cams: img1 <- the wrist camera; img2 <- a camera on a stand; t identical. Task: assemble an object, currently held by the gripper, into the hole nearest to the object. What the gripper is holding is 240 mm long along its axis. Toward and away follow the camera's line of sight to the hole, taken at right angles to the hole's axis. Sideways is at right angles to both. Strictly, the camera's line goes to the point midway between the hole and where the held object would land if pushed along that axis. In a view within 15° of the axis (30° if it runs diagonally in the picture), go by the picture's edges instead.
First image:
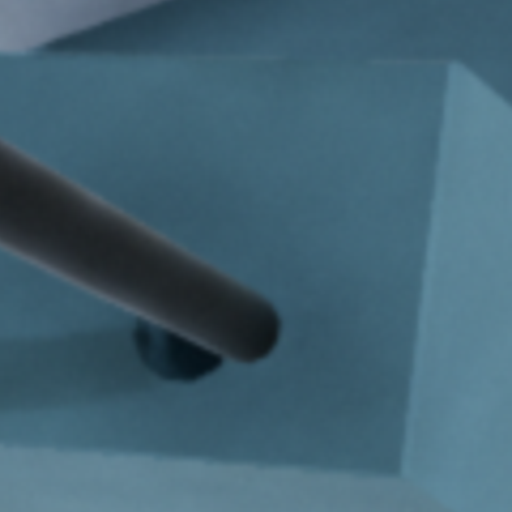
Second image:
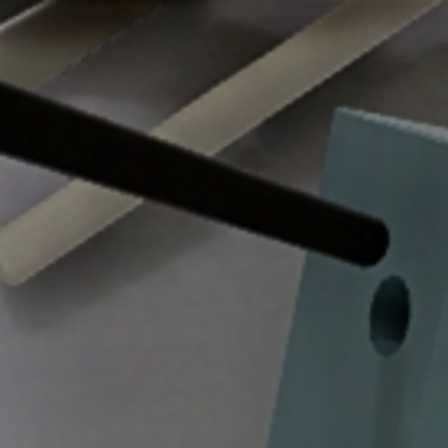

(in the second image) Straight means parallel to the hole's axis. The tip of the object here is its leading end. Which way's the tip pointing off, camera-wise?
Away from the camera.
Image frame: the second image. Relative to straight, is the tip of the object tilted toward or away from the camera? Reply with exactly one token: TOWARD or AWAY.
AWAY
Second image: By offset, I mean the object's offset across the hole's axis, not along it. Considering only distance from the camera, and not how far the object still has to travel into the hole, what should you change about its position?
Move it farther from the camera
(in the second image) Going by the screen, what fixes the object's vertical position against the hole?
Bring it lower
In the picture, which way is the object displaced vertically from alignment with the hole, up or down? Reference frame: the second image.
Up
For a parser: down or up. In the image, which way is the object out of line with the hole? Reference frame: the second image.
up
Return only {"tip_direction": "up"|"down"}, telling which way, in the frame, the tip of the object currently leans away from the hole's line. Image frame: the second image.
{"tip_direction": "down"}
